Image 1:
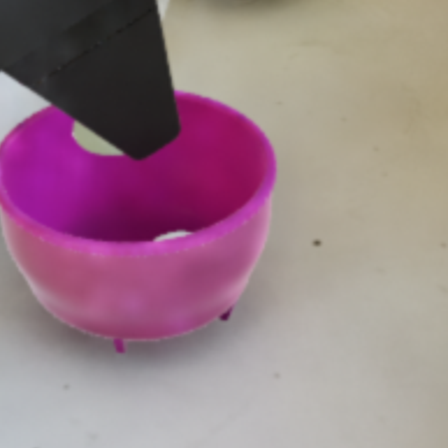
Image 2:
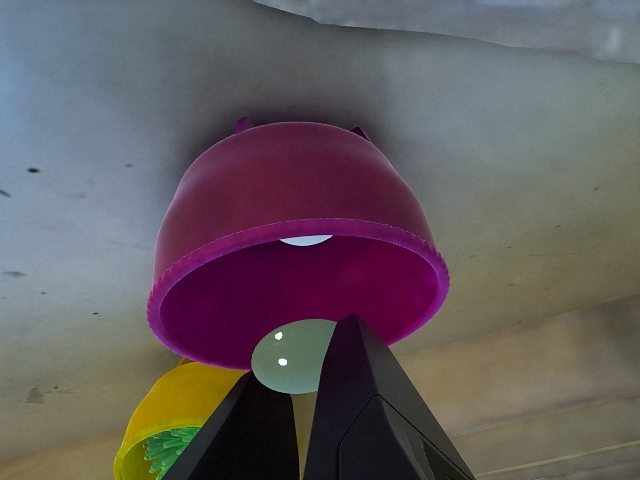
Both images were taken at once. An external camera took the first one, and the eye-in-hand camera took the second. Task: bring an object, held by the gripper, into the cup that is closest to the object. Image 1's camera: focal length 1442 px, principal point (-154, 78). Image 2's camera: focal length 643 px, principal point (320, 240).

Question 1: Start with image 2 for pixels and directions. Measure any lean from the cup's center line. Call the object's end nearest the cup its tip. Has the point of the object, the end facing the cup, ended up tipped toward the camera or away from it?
Away from it

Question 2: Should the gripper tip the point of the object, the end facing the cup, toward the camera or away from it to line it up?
Toward the camera

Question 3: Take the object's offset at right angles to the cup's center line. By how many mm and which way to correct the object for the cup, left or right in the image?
0.6 mm right

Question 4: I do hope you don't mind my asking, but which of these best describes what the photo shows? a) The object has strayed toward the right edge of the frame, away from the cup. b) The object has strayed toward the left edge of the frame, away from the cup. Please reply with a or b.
b

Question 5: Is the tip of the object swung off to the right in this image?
No.

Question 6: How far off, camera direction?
0.7 mm too close to the camera.

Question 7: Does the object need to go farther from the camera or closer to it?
Farther from the camera, by 0.7 mm.
